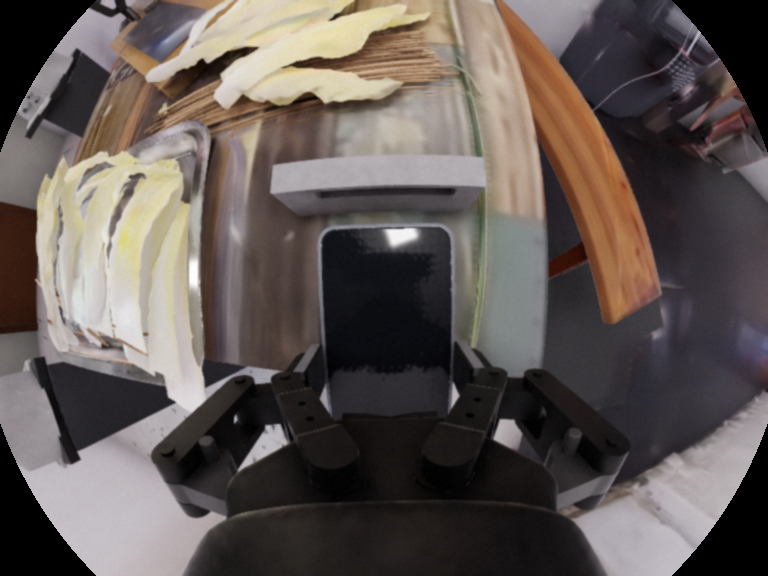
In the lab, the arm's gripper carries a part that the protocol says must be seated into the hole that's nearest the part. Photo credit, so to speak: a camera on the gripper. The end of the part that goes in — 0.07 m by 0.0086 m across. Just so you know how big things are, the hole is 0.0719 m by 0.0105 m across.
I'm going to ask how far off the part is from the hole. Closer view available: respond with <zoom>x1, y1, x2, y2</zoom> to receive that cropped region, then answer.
<zoom>230, 90, 580, 440</zoom>
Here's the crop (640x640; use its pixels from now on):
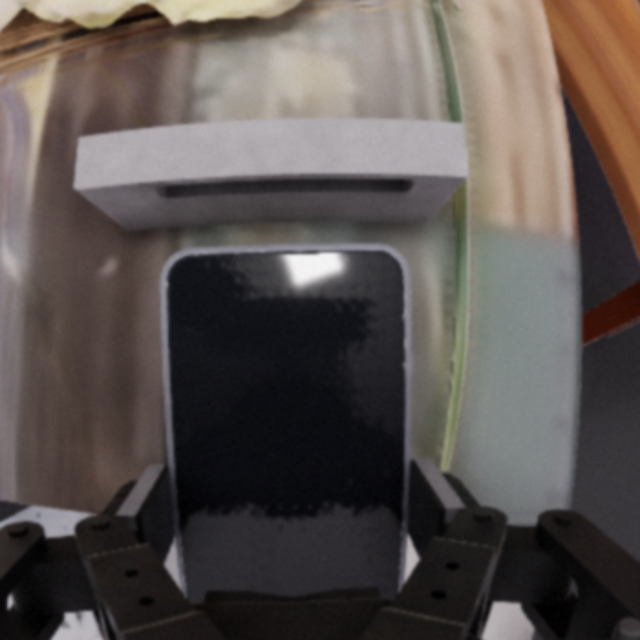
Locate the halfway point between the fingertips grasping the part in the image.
[290, 493]
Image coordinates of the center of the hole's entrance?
[284, 186]
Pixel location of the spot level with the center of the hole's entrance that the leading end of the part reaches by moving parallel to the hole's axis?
[284, 193]
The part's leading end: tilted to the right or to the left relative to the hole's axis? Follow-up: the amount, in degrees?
0 degrees
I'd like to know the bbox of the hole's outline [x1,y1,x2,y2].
[152, 179, 416, 198]
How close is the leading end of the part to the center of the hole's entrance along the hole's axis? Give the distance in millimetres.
16 mm
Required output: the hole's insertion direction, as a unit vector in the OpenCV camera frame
[-0.02, -1.00, 0.01]
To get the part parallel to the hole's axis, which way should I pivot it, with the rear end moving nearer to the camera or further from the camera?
Nearer
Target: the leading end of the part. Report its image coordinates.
[284, 245]
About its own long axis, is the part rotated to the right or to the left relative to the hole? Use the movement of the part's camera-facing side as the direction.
Right
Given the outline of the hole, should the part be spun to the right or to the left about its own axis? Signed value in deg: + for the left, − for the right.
2
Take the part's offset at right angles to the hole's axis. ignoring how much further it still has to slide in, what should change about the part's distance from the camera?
make it closer
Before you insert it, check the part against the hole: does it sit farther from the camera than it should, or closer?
Farther
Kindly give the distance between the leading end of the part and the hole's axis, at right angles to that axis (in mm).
6 mm
